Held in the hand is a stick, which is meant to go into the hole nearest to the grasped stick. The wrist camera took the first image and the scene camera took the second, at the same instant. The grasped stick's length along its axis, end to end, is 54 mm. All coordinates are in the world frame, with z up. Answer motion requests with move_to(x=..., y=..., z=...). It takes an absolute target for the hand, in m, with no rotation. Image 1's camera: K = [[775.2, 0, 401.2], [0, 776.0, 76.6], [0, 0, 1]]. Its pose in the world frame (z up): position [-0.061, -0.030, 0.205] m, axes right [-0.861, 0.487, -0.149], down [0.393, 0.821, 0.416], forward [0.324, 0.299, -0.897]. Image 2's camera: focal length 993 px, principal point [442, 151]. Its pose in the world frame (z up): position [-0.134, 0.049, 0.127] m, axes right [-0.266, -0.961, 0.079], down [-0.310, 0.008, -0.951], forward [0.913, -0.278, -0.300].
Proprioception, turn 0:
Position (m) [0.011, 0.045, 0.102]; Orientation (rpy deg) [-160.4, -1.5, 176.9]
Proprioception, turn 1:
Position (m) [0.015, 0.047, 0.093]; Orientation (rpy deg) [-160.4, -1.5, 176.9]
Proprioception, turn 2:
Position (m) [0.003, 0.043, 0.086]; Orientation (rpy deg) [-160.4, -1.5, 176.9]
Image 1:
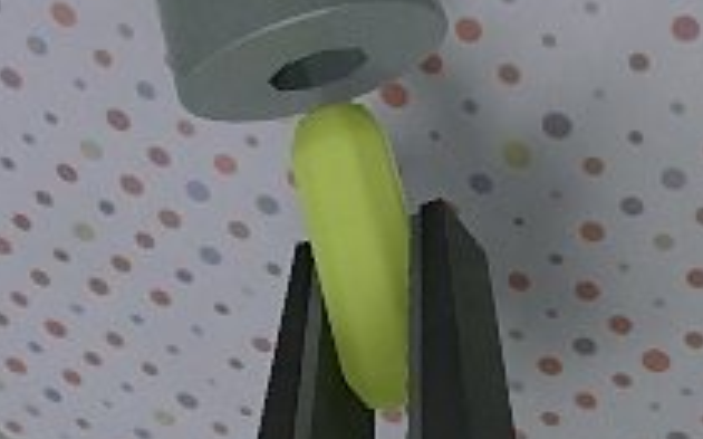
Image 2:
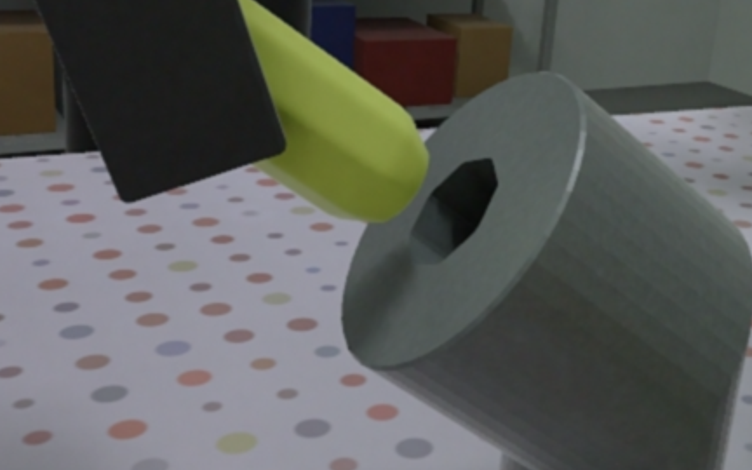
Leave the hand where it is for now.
move_to(x=0.003, y=0.043, z=0.086)

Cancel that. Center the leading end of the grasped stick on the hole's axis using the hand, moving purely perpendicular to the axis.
move_to(x=0.002, y=0.042, z=0.087)

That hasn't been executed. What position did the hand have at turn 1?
[0.015, 0.047, 0.093]
